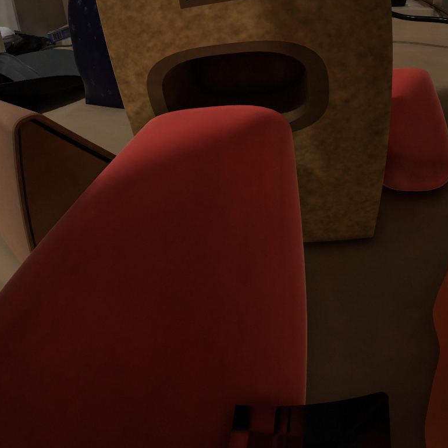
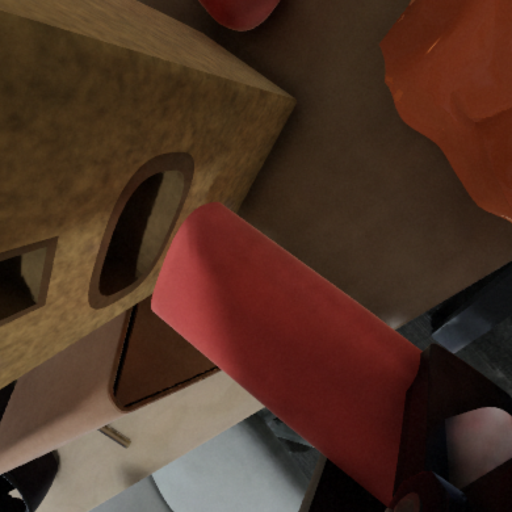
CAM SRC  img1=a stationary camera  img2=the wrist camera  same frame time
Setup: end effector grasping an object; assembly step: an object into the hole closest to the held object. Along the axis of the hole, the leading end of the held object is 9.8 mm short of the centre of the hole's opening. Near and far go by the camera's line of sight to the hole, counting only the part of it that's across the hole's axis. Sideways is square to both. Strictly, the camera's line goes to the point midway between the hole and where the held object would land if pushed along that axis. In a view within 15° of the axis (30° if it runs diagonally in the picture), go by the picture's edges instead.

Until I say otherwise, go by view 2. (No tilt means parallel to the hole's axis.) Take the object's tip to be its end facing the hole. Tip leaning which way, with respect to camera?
Away from the camera.
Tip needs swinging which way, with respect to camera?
Toward the camera.
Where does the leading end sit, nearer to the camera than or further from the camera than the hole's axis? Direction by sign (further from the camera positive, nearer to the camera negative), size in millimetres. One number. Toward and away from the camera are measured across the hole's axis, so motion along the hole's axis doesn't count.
11
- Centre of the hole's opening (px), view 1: (233, 93)
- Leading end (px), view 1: (214, 146)
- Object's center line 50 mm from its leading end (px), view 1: (147, 316)
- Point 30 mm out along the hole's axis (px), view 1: (204, 157)
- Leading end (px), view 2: (186, 260)
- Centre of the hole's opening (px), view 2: (142, 237)
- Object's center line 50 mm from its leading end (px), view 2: (322, 367)
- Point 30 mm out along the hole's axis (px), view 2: (229, 307)
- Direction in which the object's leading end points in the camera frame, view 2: [-0.79, -0.58, 0.18]
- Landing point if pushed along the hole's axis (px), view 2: (162, 240)
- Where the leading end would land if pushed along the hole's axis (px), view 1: (222, 127)
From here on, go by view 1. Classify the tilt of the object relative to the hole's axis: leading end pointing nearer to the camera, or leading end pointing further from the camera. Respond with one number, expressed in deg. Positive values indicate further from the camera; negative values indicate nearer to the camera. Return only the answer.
5.8
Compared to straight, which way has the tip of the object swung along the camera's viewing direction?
Away from the camera
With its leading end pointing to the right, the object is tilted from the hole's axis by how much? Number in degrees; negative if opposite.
-1.0
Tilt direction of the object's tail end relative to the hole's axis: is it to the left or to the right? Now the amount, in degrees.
Right, 1.0 degrees
